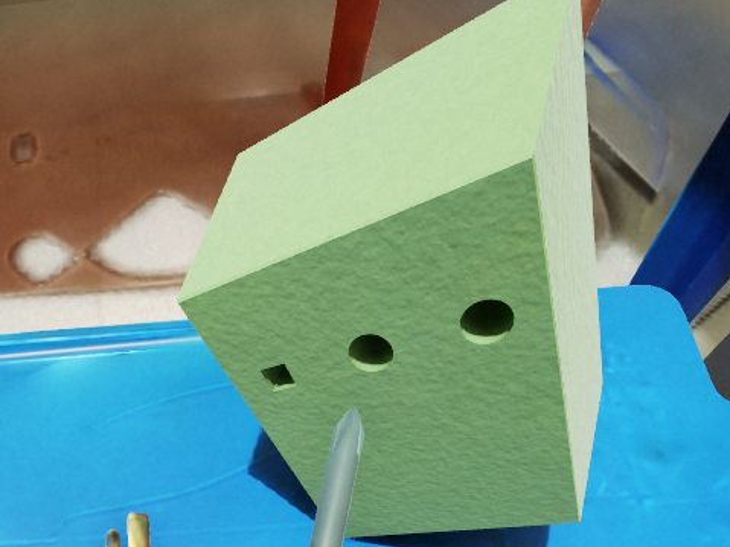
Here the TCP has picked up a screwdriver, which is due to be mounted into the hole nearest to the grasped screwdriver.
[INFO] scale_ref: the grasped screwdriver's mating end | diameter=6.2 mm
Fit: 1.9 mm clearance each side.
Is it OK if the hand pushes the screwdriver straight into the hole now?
Not yet. Swing the screwdriver's back end 5 degrees left and 5 degrees to the near side, pivoting on its leading end. Move the screwdriver 7 mm to the far side. Then push it straight in.
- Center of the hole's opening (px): (370, 353)
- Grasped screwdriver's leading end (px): (354, 408)
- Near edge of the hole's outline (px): (376, 334)
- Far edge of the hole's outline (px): (365, 371)
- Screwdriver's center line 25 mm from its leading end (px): (330, 522)

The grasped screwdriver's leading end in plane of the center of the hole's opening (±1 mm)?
No
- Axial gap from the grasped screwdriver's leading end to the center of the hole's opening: 22 mm
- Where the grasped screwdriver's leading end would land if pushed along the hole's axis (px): (378, 326)
